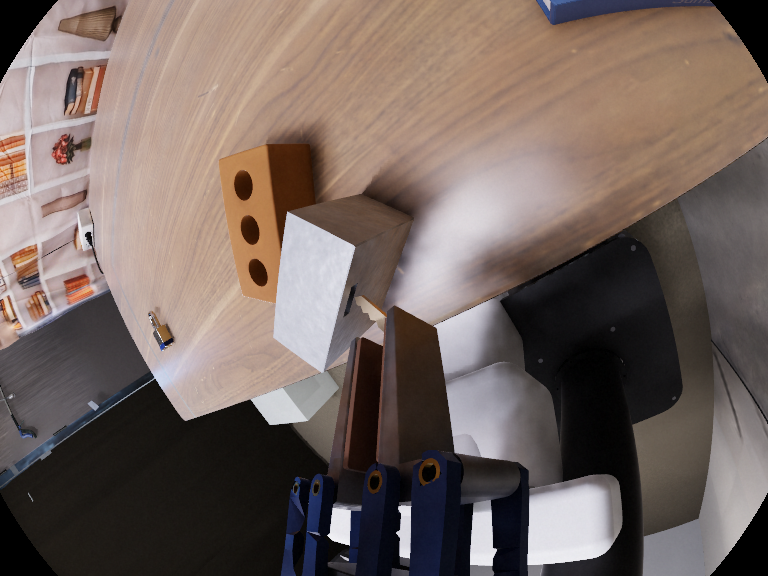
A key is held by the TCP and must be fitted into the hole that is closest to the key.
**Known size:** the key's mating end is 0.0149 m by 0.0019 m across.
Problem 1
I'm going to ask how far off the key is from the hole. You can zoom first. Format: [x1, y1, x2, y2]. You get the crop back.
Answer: [310, 240, 410, 340]
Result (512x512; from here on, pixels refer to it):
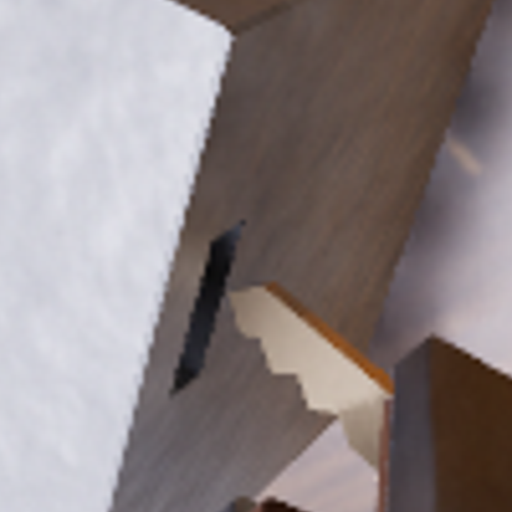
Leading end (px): (235, 288)
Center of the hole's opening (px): (205, 311)
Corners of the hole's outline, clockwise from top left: (212, 240), (245, 218), (200, 374), (168, 400)
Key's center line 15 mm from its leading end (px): (351, 393)
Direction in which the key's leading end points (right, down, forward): [-0.71, -0.59, 0.39]
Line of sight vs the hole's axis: 70.7 deg
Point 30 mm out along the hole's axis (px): (492, 479)
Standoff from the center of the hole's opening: 1.3 mm
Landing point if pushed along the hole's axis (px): (222, 281)

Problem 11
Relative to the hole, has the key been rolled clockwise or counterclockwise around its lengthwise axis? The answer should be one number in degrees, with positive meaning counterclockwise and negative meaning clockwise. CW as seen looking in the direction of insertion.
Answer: -5.4

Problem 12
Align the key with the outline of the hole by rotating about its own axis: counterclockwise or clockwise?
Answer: Counterclockwise

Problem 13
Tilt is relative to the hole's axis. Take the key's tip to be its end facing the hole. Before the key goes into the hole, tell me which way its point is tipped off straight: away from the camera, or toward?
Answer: Away

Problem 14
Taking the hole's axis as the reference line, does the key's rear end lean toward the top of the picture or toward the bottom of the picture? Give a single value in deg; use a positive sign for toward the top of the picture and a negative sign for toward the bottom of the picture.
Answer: -10.7

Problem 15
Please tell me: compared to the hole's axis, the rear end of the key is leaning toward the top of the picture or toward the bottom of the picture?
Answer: Down

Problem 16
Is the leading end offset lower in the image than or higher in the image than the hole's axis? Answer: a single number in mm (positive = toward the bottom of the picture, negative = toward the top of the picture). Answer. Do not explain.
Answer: -3.1
